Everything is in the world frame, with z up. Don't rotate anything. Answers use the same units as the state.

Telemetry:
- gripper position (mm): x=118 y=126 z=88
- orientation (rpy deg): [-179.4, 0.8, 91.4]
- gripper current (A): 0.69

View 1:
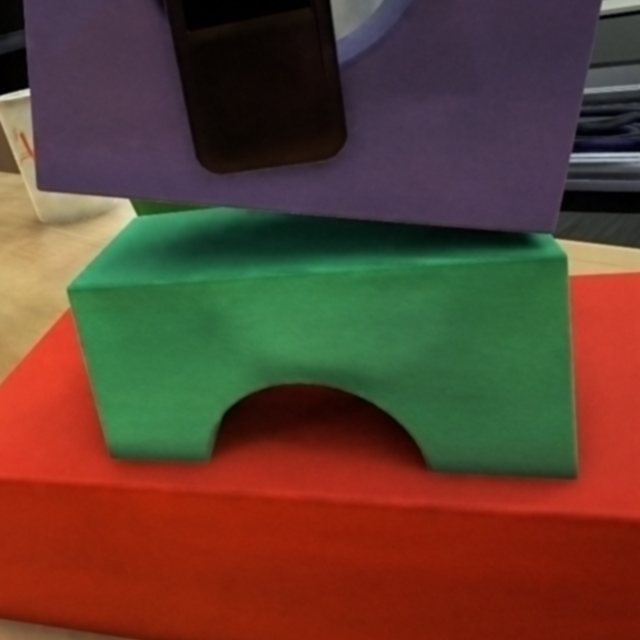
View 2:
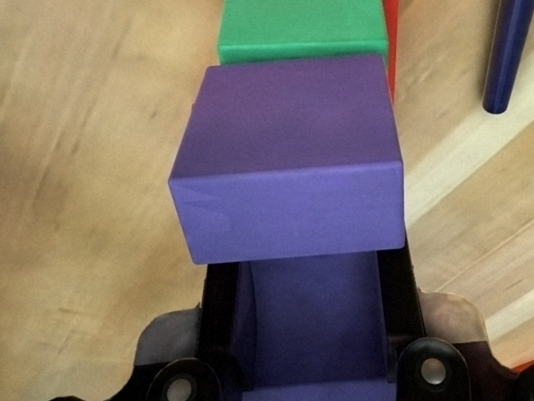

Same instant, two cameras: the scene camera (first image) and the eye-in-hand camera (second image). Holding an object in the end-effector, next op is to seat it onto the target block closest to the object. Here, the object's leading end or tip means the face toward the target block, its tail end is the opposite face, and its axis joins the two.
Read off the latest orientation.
[-179.4, 0.8, 91.4]
